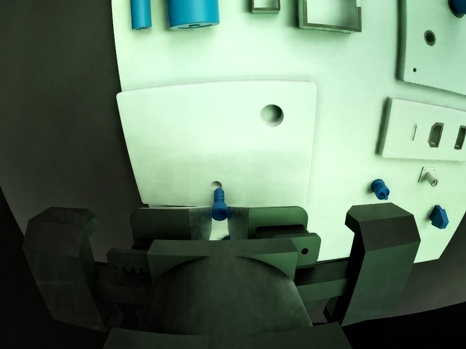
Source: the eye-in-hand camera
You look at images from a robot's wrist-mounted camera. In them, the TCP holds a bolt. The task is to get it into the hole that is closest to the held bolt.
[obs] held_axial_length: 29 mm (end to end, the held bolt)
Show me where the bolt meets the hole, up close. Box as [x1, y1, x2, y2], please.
[160, 140, 260, 240]
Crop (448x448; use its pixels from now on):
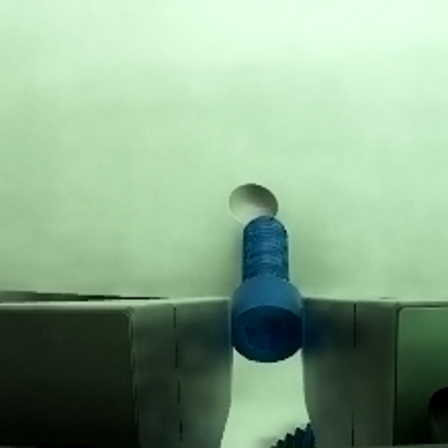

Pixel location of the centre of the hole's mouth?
(252, 205)

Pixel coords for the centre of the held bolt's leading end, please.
(265, 234)

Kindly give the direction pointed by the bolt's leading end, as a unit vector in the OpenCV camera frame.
[-0.06, -0.51, 0.86]

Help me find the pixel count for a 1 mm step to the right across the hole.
5.4

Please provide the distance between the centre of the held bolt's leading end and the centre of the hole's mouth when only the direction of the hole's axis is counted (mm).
3

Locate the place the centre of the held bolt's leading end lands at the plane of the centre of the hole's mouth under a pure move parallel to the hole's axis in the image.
(267, 226)

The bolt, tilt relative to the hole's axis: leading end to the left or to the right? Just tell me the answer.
Left

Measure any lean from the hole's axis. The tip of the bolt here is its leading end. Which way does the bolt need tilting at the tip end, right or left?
Right

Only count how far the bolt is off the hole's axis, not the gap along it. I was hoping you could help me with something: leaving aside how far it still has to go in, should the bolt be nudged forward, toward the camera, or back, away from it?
forward

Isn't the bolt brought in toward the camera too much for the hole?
No
